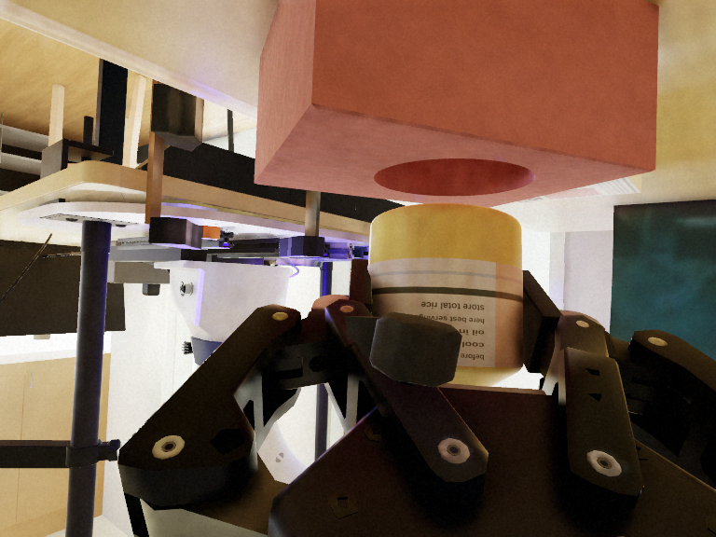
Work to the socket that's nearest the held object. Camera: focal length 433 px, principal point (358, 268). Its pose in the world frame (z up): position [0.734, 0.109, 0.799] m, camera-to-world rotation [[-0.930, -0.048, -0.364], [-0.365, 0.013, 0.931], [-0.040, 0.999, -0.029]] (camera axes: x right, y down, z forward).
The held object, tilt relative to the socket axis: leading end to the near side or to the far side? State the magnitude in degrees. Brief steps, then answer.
If it were straight, the held object would be seen about 82° from end-on
It's seen about 75° from end-on
Its tail end leans 82 - 75 = 7° to the near side, so its leading end points to the far side
Final answer: Far side, 7°

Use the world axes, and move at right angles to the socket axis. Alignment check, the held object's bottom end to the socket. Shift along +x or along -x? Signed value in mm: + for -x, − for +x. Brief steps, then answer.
Move right ≈ 2.4 mm, along [-0.84, -0.54, 0.00]
Move to the far side ≈ -0.9 mm, along [-0.54, 0.84, 0.00]
x: 2.4 × -0.84 + -0.9 × -0.54 = -1.5 mm
Final answer: 1.5

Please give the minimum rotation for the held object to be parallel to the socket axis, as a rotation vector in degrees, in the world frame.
[-6, -4, 0]
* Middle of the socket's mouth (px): (451, 180)
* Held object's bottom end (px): (443, 221)
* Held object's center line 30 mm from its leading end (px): (441, 301)
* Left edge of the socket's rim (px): (374, 181)
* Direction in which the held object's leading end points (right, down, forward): [0.06, -0.99, 0.15]
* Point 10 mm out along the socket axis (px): (450, 207)
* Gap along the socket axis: 15.3 mm
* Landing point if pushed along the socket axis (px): (445, 181)
